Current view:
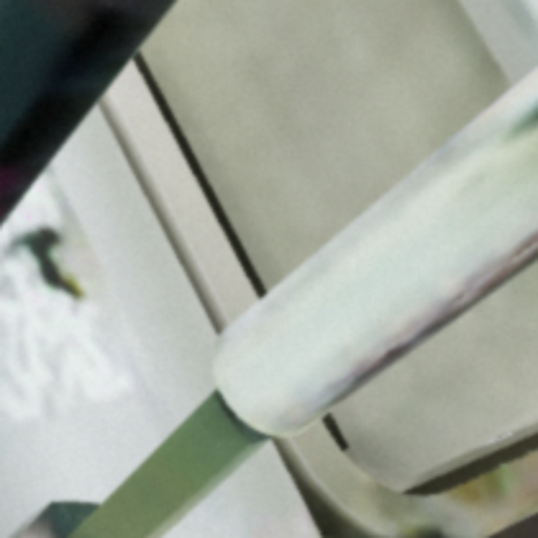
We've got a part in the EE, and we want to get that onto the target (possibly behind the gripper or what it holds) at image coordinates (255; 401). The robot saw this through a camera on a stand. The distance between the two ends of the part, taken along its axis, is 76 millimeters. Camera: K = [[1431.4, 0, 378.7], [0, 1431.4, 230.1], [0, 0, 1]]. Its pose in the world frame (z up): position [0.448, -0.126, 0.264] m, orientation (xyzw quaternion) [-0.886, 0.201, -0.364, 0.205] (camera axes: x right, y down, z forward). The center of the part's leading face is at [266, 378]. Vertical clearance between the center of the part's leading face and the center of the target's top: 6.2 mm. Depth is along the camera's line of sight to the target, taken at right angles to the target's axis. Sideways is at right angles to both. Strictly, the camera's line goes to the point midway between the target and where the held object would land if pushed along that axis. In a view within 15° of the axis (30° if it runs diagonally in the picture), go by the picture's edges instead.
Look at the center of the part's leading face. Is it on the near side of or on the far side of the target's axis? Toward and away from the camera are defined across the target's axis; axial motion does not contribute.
Near side
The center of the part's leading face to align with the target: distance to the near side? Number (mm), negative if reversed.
-2.5
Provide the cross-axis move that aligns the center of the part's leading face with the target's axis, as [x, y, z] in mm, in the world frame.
[2.7, -0.5, 0.0]
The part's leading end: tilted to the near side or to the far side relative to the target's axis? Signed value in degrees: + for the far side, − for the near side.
-4
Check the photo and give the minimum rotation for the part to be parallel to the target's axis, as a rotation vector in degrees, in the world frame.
[-1, -4, 0]
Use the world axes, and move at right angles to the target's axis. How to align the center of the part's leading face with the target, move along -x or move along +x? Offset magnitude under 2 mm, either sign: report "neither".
+x
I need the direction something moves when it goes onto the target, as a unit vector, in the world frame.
[0.00, 0.00, -1.00]
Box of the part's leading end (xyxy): [212, 321, 318, 436]
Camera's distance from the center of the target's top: 14.6 cm
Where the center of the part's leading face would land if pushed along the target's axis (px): [234, 405]
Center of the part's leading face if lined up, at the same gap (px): [288, 374]
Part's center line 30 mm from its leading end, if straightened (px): [451, 217]
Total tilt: 4°
